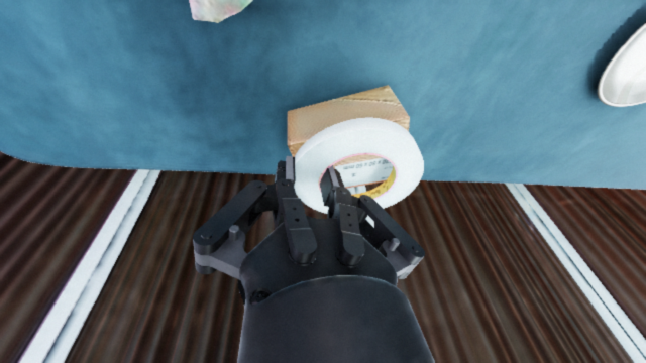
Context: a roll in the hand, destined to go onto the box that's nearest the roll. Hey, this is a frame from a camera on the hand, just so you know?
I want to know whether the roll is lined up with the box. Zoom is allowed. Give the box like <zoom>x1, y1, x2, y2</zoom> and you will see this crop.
<zoom>220, 60, 440, 280</zoom>
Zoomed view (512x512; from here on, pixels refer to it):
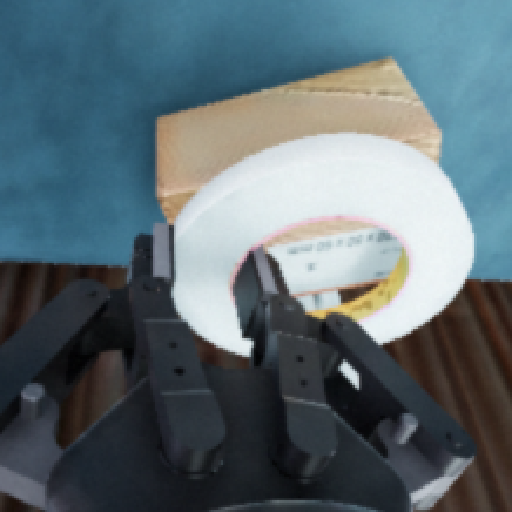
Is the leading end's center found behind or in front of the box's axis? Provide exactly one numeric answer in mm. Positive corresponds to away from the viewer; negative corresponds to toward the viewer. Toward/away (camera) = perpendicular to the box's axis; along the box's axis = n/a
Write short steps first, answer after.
Leading end at (314, 260), box at (306, 240)
Gap along the axis ≈ 17.8 mm
Pushed straight on, it lands at (308, 230)
Its miss has a component of 9.5 px toward the viewer
Scale that way ≈ 1.55 px/mm
Offset = 9.5 / 1.55 = 6.1 mm
Answer: -6.1
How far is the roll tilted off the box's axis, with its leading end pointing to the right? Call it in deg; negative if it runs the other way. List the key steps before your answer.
Leading end at (314, 260)
10 mm back along its center line: (317, 279)
If it were straight, that would be at (318, 278)
The difference has a component of 0.7 px to the left
At about 2.5 px/mm, that's 0.7 / 2.5 = 0.3 mm
Its tail end leans asin(0.3 / 10) = 2° that way, so its leading end points to the right
Answer: 2
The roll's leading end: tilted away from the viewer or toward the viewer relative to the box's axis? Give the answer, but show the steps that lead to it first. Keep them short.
If it were straight, the roll would be seen about 50° from end-on
It's seen about 51° from end-on
Its tail end leans 51 - 50 = 1° away from the viewer, so its leading end points toward the viewer
Answer: toward
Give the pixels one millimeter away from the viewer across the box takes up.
1.5
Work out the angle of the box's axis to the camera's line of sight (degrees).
47
